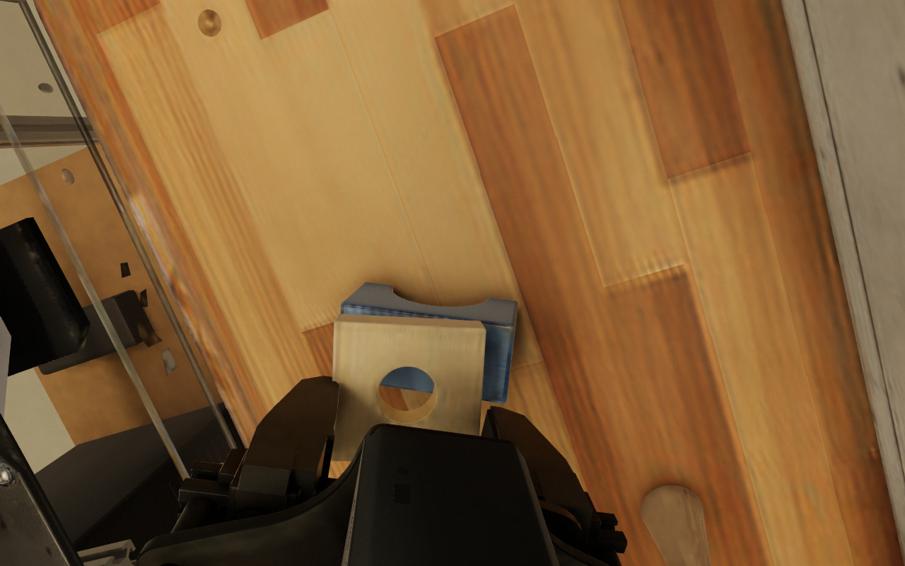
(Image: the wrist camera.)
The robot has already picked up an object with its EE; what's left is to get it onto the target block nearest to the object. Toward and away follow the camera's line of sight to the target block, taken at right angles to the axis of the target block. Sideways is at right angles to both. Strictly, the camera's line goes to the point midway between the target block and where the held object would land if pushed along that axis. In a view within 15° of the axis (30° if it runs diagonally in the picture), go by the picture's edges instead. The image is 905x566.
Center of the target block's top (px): (423, 354)
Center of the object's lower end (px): (407, 382)
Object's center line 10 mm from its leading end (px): (408, 394)
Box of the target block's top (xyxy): [337, 301, 516, 406]
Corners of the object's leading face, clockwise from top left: (337, 313), (482, 318), (473, 448), (332, 446)
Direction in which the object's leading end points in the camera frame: [-0.10, -0.16, 0.98]
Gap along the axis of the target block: 22.8 mm
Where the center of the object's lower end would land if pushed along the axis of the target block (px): (422, 354)
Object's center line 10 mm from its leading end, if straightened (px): (399, 397)
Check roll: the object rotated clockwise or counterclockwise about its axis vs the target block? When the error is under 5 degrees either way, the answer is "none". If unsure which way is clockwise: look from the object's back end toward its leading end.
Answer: none
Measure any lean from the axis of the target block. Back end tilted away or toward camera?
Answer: toward
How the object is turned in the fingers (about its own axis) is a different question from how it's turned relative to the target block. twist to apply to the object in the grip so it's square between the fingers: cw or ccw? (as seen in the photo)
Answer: cw
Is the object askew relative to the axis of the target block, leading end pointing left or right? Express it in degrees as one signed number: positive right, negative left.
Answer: -10.3
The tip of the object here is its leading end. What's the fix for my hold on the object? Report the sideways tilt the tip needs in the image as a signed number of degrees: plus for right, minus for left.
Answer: 10.3°
